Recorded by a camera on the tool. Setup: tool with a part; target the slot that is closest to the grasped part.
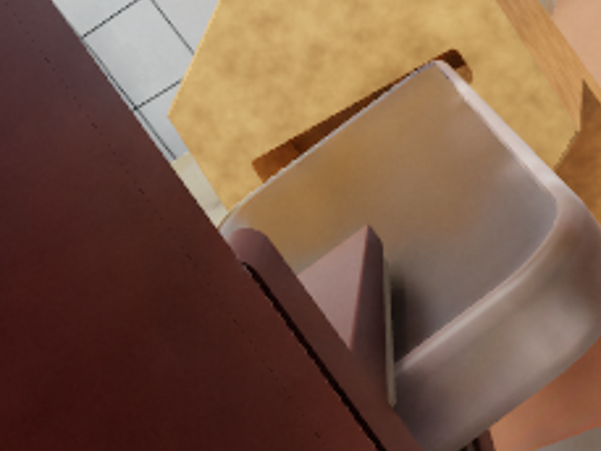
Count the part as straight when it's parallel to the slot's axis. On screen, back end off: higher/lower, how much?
Higher, 11°
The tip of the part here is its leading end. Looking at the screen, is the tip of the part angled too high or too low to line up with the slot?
Too low
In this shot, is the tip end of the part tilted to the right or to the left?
It's tilted to the left.
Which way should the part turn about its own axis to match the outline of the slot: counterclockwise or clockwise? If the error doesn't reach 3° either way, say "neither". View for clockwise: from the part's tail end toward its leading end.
clockwise
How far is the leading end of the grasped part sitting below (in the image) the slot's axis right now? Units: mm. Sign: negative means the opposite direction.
0.3
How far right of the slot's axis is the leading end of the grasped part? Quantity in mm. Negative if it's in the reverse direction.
-0.4
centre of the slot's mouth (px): [358, 123]
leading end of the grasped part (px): [340, 149]
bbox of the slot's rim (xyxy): [249, 46, 478, 193]
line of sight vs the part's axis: 12°
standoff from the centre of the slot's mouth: 19.7 mm
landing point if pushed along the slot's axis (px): [357, 124]
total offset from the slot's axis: 0.5 mm
